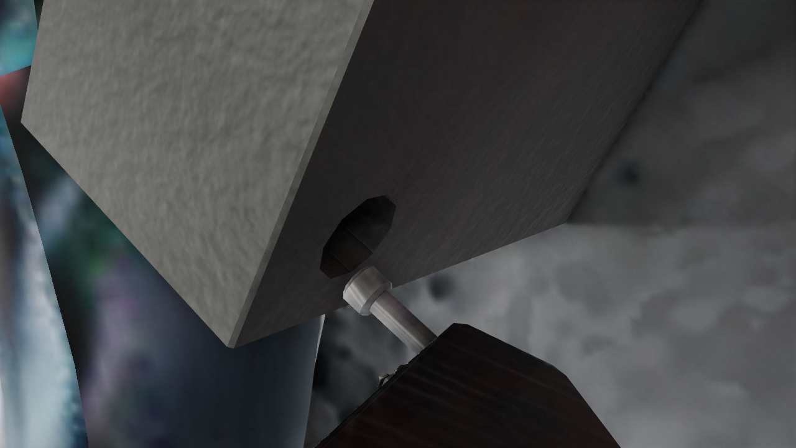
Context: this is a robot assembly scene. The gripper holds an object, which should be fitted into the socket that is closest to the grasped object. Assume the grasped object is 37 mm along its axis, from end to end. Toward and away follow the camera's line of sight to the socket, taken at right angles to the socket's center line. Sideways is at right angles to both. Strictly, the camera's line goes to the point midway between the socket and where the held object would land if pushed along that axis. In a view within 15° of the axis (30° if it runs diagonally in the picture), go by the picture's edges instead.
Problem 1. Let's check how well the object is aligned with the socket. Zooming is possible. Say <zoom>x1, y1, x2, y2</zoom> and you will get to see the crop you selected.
<zoom>230, 130, 460, 360</zoom>
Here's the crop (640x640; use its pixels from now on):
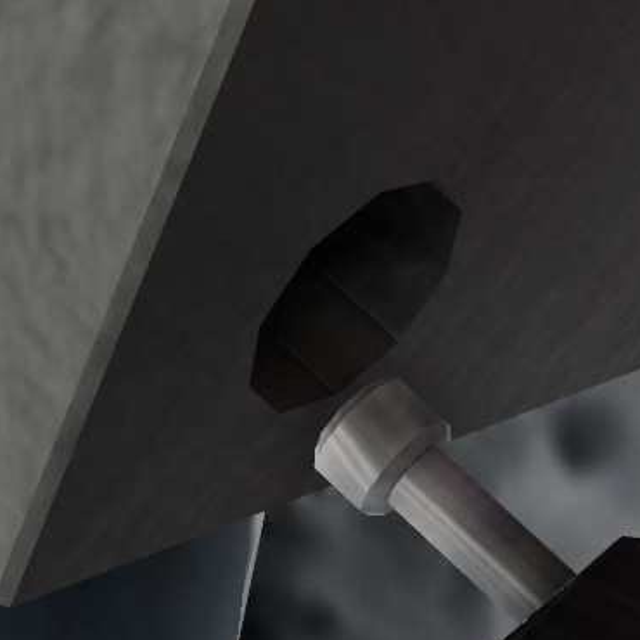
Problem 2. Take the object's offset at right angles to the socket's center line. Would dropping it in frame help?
No
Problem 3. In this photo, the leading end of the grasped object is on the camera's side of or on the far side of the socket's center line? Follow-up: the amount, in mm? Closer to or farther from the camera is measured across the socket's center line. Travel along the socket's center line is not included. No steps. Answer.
Camera's side, 0.2 mm
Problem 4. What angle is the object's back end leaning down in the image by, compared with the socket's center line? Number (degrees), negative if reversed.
0
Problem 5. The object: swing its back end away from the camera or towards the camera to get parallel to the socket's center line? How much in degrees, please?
Towards, 8°
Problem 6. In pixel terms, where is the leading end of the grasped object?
(351, 417)
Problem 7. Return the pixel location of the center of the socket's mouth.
(357, 298)
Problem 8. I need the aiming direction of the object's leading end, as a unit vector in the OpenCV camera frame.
[-0.72, -0.63, 0.28]
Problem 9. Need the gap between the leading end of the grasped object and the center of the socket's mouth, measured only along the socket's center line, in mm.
2.9 mm
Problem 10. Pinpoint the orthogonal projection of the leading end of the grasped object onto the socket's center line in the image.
(416, 350)
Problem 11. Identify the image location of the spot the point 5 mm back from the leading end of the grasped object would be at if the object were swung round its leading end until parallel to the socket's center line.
(453, 512)
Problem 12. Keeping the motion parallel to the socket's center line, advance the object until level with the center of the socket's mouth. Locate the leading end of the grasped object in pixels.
(293, 364)
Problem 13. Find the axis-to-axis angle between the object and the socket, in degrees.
8°
